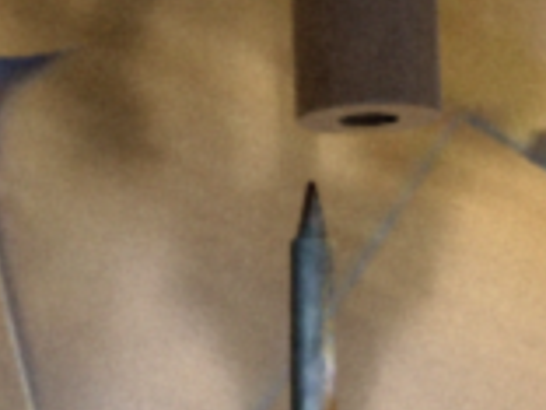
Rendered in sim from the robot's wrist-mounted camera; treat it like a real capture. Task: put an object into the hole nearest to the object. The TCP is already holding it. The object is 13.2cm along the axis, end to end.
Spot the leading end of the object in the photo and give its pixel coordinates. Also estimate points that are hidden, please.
(310, 180)
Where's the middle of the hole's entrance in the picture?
(368, 119)
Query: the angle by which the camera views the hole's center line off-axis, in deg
78.4
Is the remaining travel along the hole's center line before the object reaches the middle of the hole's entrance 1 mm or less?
No
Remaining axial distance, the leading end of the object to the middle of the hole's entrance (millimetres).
8.6 mm
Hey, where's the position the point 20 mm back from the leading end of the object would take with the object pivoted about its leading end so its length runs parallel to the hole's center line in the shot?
(315, 316)
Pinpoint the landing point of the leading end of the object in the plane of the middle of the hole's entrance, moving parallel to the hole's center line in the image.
(308, 122)
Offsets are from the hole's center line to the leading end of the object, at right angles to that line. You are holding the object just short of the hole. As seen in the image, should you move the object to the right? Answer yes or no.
Yes
